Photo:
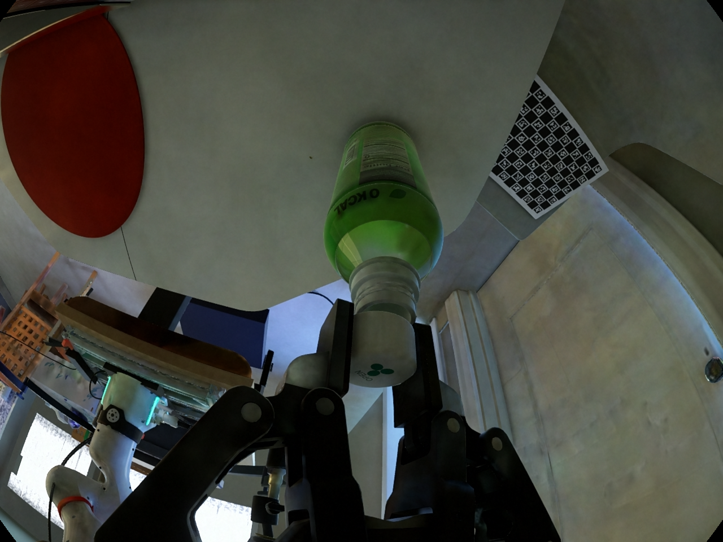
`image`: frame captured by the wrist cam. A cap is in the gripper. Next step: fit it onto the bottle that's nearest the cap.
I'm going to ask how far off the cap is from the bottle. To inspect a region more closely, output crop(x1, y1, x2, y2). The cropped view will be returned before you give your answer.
crop(300, 260, 430, 390)
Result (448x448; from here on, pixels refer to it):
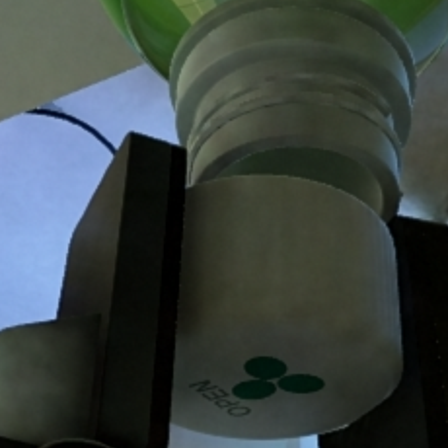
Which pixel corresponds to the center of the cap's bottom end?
(261, 251)
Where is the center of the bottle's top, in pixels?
(295, 207)
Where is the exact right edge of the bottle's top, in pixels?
(401, 205)
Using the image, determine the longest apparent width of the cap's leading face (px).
265
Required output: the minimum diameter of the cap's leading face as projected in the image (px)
149
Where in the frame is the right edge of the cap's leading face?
(393, 249)
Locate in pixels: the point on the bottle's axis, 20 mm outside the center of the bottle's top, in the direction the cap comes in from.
(297, 351)
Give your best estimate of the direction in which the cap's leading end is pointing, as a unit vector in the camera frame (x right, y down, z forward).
[0.04, -0.69, 0.72]
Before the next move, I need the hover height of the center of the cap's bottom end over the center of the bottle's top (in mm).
6.7
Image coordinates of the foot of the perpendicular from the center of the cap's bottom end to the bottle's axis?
(296, 252)
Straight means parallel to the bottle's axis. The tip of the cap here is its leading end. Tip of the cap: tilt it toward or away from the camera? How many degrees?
Away, 3°
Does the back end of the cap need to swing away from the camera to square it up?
No
